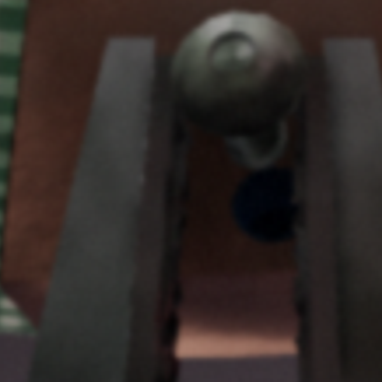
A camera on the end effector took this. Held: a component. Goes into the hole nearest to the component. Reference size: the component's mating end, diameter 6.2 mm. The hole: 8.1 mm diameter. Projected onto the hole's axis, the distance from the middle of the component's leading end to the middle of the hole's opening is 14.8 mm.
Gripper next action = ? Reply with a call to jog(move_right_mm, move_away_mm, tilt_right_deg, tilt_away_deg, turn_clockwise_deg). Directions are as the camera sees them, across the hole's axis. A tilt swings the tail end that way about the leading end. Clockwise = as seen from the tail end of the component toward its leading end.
jog(0.3, 0.1, 2, -1, 0)
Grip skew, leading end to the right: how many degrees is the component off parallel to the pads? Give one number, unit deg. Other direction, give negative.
+7
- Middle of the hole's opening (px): (273, 204)
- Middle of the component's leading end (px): (257, 141)
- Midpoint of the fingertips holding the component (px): (241, 104)
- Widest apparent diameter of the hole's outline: 75 px
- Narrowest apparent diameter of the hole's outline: 66 px
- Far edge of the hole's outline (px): (266, 171)
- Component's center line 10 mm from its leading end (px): (242, 87)
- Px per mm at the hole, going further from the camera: 8.3
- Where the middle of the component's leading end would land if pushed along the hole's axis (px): (271, 205)
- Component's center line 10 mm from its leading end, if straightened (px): (246, 88)
